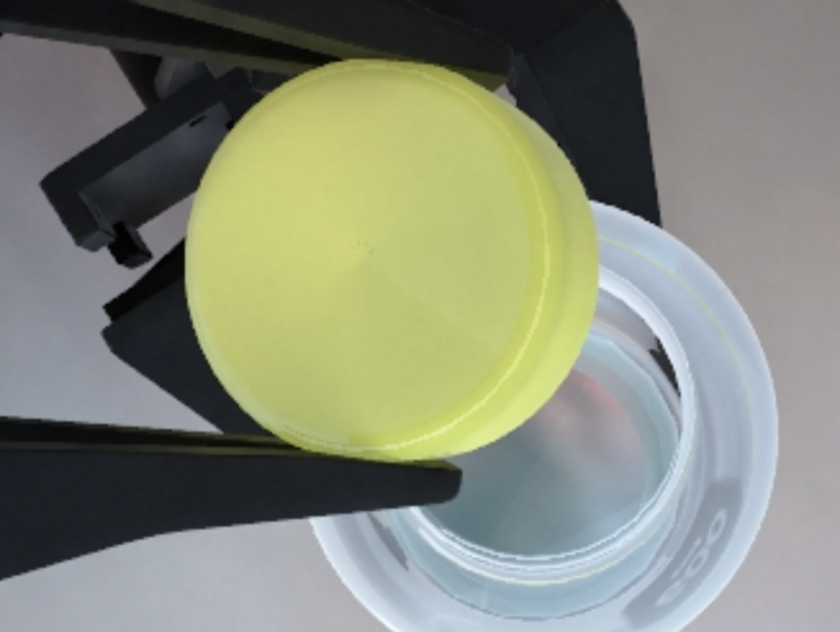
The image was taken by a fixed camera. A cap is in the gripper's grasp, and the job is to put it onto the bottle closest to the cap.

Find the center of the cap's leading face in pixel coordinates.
x=417, y=272

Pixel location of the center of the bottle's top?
x=535, y=410

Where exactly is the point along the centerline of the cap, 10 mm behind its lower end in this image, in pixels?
x=387, y=265

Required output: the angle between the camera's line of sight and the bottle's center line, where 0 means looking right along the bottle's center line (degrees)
4

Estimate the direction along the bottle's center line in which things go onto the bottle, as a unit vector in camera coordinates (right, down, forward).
[0.08, 0.03, 1.00]

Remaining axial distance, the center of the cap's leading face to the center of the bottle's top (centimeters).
Hard to tell when looking along the axis: about 0.00 to 1.60 cm. A side view would settle it.

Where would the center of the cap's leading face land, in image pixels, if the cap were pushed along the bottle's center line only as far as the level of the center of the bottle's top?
x=423, y=286

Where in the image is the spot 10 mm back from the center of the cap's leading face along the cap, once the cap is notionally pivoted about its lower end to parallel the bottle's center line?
x=410, y=257

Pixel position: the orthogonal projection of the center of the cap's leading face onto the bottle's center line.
x=534, y=402

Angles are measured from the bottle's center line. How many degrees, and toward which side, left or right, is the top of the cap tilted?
14 degrees, left

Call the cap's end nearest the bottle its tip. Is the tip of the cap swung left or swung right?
It's swung right.

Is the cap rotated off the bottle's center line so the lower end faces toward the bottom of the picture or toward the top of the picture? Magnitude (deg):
4 degrees up

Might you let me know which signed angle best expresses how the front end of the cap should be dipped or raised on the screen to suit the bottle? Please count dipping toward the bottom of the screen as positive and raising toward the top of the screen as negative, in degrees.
+4°

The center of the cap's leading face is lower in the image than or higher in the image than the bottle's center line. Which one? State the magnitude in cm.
1.46 cm higher
